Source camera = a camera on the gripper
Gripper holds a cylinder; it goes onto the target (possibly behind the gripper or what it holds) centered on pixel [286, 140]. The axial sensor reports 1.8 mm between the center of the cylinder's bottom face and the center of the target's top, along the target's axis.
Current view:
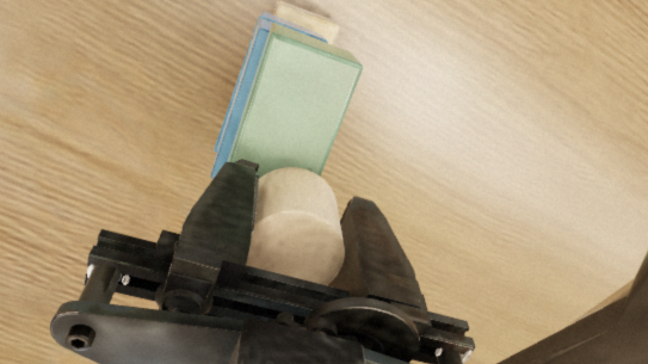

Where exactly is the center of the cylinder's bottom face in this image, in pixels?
(291, 207)
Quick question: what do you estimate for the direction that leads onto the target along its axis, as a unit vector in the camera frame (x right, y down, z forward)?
[-0.09, -0.41, 0.91]
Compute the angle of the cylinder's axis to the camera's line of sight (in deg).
27
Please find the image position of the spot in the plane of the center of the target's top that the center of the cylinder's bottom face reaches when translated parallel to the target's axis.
(291, 205)
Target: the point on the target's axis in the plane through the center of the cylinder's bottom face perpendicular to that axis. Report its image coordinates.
(286, 142)
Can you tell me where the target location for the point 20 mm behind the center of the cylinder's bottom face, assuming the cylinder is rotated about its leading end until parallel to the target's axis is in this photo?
(293, 234)
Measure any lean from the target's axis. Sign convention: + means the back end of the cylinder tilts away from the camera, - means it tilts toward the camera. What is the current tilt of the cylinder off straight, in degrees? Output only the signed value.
+3
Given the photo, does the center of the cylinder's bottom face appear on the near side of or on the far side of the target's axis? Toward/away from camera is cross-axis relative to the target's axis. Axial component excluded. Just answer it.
Far side
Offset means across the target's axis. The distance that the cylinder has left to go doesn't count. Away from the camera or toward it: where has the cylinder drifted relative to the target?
Away from it
